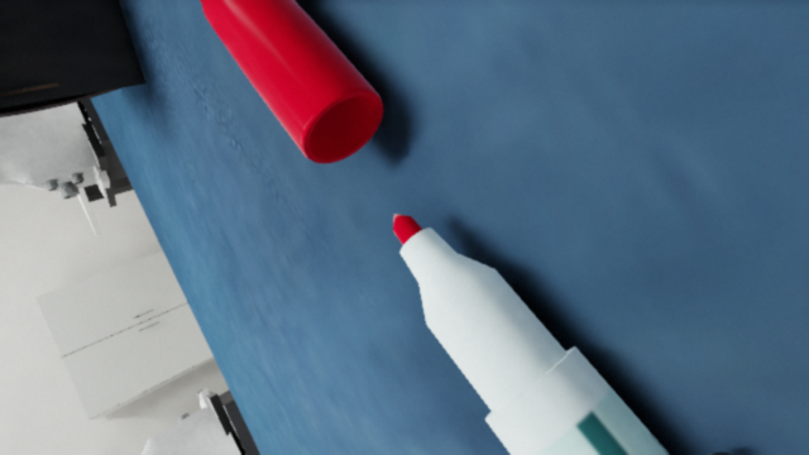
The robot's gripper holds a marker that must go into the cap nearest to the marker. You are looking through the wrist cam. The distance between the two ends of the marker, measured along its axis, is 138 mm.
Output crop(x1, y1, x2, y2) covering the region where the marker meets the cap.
crop(160, 0, 570, 410)
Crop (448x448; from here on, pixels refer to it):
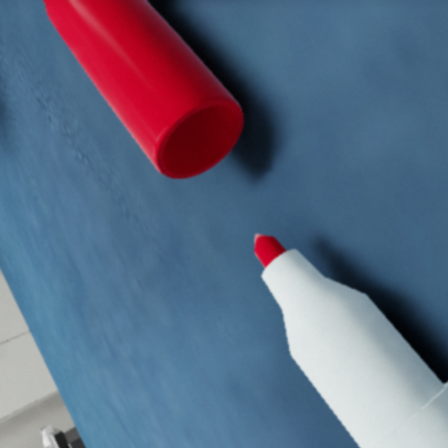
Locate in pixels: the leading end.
(255, 233)
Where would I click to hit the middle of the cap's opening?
(201, 141)
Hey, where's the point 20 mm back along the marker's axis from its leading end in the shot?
(335, 333)
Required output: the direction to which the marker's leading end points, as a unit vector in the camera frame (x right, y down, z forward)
[-0.59, -0.73, 0.35]
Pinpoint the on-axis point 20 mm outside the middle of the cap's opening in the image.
(274, 231)
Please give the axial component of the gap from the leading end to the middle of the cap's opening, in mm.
16.7
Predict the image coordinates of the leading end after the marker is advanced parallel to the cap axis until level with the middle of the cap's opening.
(199, 162)
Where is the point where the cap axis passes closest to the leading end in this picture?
(261, 215)
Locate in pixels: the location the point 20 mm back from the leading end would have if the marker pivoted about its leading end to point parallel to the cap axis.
(334, 334)
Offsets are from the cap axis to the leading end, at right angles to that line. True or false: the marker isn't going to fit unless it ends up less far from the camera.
True
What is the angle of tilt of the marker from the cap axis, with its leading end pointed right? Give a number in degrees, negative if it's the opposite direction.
-1
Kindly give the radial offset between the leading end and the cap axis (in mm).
4.9
